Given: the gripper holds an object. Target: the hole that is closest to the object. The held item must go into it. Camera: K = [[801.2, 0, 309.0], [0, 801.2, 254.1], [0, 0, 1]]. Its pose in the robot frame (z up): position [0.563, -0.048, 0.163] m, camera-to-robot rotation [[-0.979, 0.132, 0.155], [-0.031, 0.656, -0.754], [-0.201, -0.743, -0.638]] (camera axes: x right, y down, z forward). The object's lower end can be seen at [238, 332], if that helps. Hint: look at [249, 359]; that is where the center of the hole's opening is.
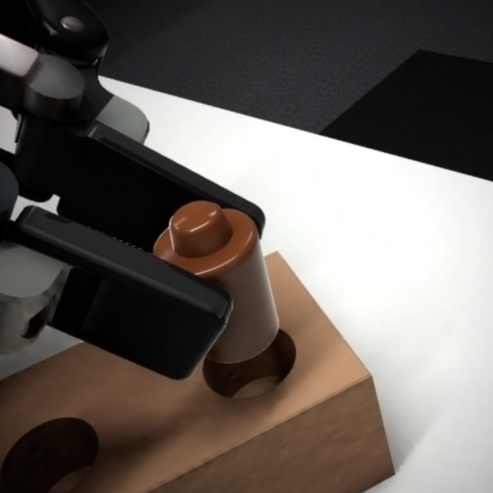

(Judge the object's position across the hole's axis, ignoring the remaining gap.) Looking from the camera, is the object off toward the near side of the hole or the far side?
Near side
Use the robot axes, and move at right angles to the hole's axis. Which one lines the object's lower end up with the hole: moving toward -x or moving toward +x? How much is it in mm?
+x, 2.4 mm
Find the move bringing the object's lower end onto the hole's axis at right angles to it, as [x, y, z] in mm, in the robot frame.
[2.4, -6.9, 0.0]
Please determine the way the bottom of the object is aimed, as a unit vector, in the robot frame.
[0.00, 0.02, -1.00]
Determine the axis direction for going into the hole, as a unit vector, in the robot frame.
[0.00, 0.00, -1.00]
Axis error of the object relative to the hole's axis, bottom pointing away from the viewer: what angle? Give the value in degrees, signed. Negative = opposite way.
-1
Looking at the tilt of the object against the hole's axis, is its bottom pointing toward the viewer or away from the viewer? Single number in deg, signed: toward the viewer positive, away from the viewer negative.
1
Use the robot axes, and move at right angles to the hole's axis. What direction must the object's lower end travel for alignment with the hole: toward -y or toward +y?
-y
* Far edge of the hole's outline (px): [237, 329]
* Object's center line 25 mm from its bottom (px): [202, 235]
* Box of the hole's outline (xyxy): [202, 324, 296, 398]
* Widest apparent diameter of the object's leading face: 86 px
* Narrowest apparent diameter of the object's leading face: 57 px
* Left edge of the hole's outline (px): [203, 377]
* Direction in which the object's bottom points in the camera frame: [0.20, 0.76, 0.62]
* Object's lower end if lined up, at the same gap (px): [230, 309]
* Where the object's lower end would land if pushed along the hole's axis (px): [257, 383]
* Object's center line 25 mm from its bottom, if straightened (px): [202, 237]
